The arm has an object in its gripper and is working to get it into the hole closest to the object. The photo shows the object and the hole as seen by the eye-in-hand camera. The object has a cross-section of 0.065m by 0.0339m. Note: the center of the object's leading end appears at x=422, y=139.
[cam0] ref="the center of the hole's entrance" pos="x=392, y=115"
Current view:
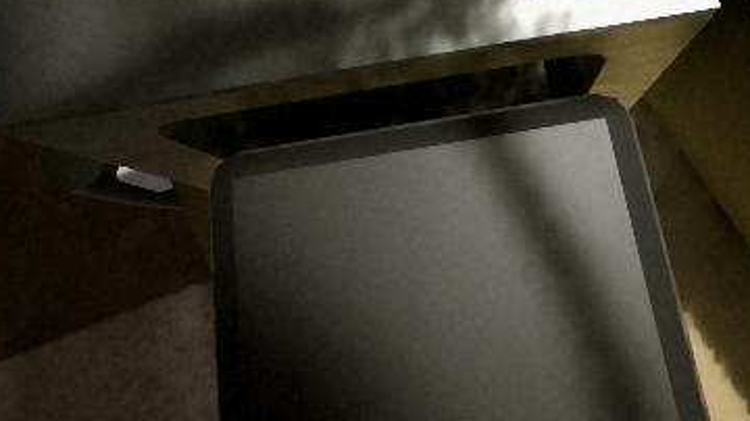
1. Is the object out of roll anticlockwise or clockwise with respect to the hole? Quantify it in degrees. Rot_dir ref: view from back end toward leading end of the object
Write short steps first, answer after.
Across its leading end, its midline runs from x=242, y=169 to x=603, y=109
Matched to the hole, that would run from x=243, y=169 to x=603, y=108
So it's rolled about 1° clockwise
So: 1° clockwise
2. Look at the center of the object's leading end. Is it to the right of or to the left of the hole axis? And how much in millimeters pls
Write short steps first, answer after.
Leading end at x=422, y=139, hole at x=392, y=115
Gap along the axis ≈ 5.0 mm
Pushed straight in, it lands at x=418, y=110
Its miss has a component of 26.3 px to the right
Scale that way ≈ 5.83 px/mm
Offset = 26.3 / 5.83 = 4.5 mm
So: 4.5 mm right
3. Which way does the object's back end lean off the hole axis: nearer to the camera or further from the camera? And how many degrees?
3° nearer
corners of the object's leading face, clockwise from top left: x=208, y=150, x=620, y=82, x=590, y=130, x=268, y=183
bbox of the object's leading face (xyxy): [208, 82, 620, 183]
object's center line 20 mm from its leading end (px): x=440, y=261
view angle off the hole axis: 77°
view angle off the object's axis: 77°
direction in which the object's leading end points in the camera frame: [-0.15, -0.93, 0.35]
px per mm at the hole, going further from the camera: 1.3
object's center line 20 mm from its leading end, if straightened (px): x=440, y=261
